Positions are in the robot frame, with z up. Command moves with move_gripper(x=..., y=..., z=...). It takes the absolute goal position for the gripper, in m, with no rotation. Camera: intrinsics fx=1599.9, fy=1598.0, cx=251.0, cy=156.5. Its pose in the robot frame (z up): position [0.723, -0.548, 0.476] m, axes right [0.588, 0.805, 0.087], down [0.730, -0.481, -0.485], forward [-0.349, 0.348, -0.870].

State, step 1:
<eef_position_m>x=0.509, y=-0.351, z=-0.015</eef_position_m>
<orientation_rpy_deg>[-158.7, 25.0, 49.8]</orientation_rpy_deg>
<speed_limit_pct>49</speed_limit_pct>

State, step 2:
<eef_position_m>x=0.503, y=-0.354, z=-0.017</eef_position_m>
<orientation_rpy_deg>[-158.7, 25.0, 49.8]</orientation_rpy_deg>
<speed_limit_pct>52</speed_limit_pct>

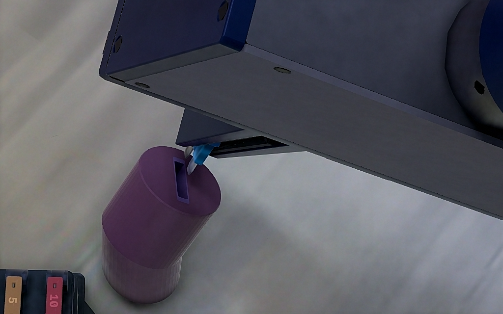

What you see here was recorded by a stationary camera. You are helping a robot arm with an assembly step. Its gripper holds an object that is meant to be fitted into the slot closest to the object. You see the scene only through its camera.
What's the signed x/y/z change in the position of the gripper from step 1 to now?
x=-0.006, y=-0.003, z=-0.002
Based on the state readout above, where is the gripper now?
x=0.503, y=-0.354, z=-0.017
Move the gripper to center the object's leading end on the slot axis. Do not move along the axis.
move_gripper(x=0.507, y=-0.356, z=-0.015)
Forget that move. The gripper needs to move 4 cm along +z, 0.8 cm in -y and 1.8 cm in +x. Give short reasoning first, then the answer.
Now at x=0.503, y=-0.354, z=-0.017
Move by x=0.018, y=-0.008, z=0.040
x: 0.503 + 0.018 = 0.521
y: -0.354 - 0.008 = -0.362
z: -0.017 + 0.040 = 0.023
=> move_gripper(x=0.521, y=-0.362, z=0.023)
